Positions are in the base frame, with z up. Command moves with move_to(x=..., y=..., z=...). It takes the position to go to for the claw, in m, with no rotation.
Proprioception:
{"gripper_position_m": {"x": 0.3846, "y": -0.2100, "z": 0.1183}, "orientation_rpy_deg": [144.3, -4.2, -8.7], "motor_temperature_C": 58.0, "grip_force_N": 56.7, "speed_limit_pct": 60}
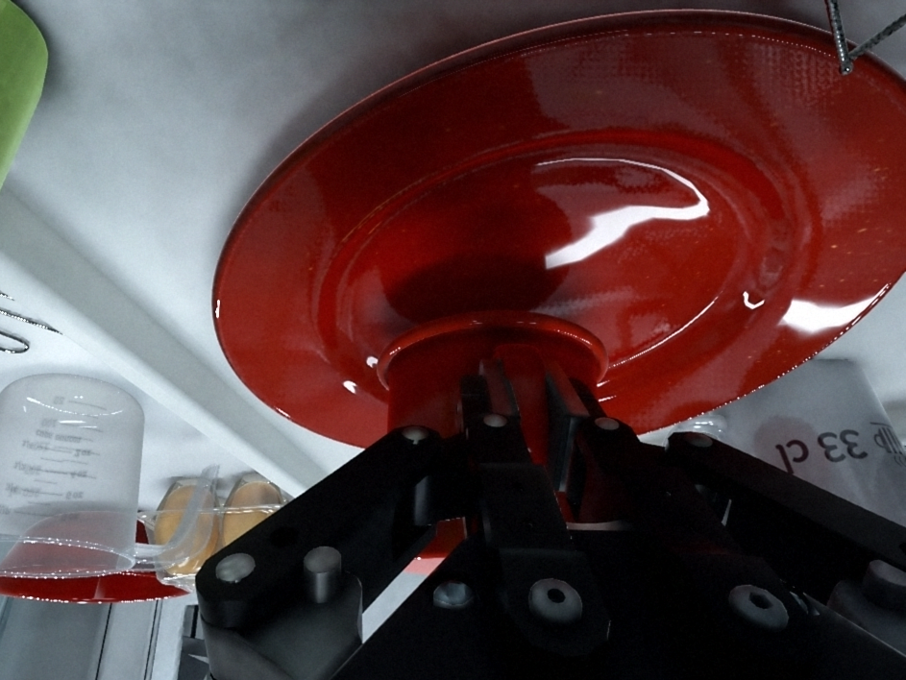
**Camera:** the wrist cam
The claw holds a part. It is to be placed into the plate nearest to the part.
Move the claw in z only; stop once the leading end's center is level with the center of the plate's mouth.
move_to(x=0.3846, y=-0.2100, z=0.1130)
